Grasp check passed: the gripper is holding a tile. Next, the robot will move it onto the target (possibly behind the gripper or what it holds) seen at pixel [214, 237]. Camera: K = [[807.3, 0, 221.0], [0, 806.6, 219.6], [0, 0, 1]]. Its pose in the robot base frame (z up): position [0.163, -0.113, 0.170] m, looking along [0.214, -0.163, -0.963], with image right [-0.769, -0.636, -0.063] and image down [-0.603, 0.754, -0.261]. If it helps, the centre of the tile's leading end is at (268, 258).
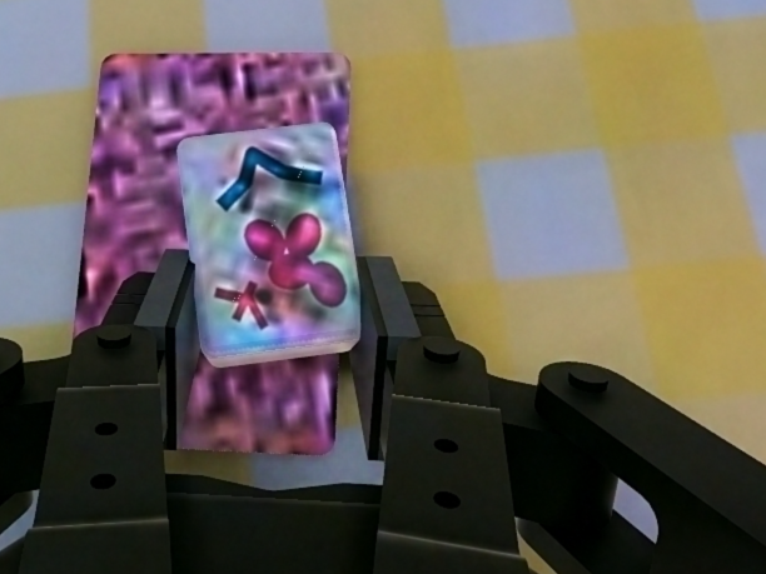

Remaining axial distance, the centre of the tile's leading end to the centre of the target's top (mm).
Unclear when looking along the axis: about 0 to 11 mm. A look from the side would help.
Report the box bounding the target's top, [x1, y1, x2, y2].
[60, 47, 351, 460]
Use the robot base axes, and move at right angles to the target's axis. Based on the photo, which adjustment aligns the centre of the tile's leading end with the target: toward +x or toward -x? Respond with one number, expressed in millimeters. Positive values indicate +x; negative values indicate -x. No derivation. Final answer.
12.4
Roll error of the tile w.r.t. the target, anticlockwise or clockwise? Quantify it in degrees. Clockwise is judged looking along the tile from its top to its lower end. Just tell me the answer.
9 deg anticlockwise
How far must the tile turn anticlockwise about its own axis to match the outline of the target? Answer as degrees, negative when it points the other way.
-9
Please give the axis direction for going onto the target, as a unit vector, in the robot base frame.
[0.00, 0.00, -1.00]
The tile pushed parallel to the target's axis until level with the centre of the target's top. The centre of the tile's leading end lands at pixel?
(268, 262)
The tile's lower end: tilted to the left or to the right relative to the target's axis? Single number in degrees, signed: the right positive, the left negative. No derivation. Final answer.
0
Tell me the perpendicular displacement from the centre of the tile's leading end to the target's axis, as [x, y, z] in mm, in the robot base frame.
[12.4, 3.1, 0.0]
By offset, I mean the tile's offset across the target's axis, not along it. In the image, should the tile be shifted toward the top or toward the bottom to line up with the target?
Toward the top
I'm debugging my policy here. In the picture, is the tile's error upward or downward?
Downward
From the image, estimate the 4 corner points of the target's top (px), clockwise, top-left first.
(101, 47), (351, 52), (344, 460), (60, 443)
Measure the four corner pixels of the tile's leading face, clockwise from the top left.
(185, 171), (326, 154), (356, 352), (205, 369)
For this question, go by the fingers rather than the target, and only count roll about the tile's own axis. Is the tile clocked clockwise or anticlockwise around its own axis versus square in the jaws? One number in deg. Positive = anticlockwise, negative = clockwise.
9
